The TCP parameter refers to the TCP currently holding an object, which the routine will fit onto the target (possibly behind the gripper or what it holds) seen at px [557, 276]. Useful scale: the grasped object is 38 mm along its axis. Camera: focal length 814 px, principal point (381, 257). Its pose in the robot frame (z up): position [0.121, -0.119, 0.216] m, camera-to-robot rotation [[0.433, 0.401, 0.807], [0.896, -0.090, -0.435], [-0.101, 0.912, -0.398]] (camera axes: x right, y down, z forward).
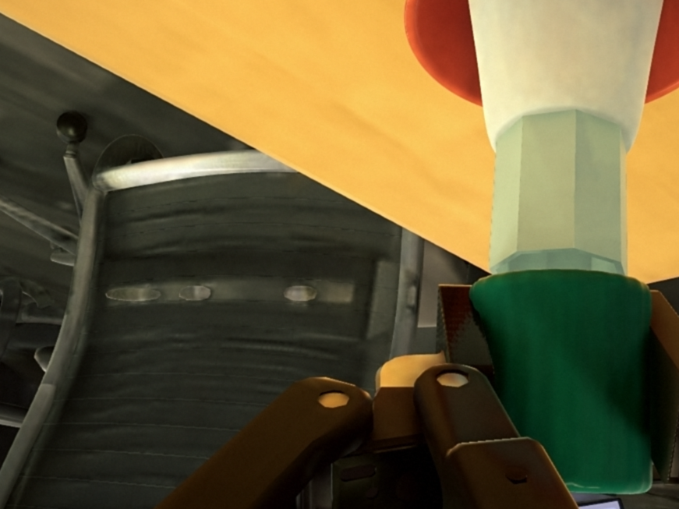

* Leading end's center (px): (558, 285)
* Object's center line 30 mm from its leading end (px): (558, 442)
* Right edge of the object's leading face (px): (650, 286)
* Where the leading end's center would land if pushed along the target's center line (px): (558, 256)
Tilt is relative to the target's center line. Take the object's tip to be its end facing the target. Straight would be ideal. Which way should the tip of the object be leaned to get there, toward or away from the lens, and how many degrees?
Away from the lens, 11°
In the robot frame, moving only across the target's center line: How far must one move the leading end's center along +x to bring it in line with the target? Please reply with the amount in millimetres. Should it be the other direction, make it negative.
10.2
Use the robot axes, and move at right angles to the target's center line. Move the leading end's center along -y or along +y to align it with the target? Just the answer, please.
-y
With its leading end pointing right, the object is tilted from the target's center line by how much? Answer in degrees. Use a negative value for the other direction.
-1
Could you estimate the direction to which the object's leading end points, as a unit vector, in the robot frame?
[-0.19, 0.03, -0.98]
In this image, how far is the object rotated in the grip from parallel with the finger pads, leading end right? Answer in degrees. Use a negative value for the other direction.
2
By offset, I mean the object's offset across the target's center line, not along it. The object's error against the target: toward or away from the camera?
Toward
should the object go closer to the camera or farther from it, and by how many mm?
farther from the camera, 10.6 mm
